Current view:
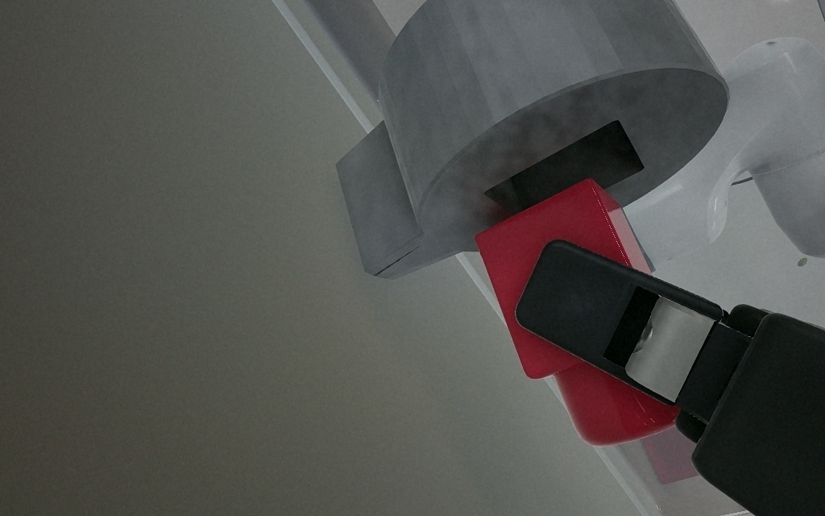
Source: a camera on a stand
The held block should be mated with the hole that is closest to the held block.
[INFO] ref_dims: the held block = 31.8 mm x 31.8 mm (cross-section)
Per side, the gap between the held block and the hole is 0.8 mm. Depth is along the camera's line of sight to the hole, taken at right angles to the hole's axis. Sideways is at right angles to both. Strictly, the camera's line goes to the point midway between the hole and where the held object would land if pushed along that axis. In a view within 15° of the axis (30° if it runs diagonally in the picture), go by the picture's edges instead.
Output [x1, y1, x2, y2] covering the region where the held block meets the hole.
[310, 0, 800, 490]
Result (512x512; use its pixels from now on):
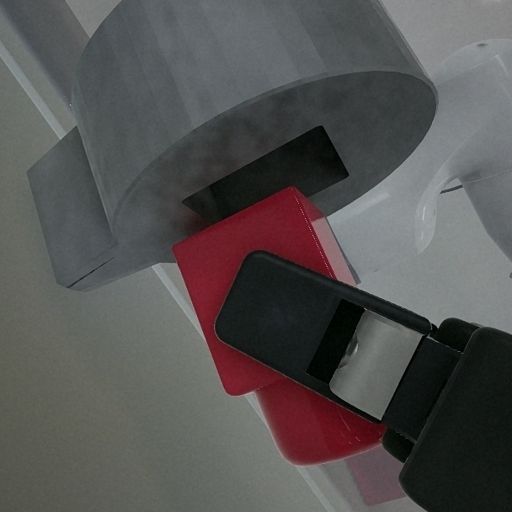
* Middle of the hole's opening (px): (269, 188)
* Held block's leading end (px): (249, 229)
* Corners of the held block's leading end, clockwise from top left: (169, 246), (292, 184), (323, 212), (216, 262)
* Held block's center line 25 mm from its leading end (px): (288, 321)
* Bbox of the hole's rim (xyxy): [179, 123, 350, 235]
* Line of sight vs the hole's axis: 67 degrees
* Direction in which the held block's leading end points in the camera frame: [-0.30, -0.90, 0.30]
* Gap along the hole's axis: 4.0 mm
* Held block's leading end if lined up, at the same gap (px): (275, 202)
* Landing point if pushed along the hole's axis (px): (243, 215)

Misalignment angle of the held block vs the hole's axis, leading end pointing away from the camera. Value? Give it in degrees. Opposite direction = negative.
-4

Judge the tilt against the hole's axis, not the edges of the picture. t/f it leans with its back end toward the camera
false

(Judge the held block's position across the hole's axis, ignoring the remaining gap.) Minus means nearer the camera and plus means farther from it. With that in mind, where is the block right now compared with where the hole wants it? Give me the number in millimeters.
+9.4 mm

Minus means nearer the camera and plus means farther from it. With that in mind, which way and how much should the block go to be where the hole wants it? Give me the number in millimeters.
-9.4 mm

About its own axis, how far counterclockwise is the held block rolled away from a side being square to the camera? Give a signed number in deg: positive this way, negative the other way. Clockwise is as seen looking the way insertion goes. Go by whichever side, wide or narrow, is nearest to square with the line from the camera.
13

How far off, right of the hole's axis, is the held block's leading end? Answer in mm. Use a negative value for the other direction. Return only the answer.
-8.1

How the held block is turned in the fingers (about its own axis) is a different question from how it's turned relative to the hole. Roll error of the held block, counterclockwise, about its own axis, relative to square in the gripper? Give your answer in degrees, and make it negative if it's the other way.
0
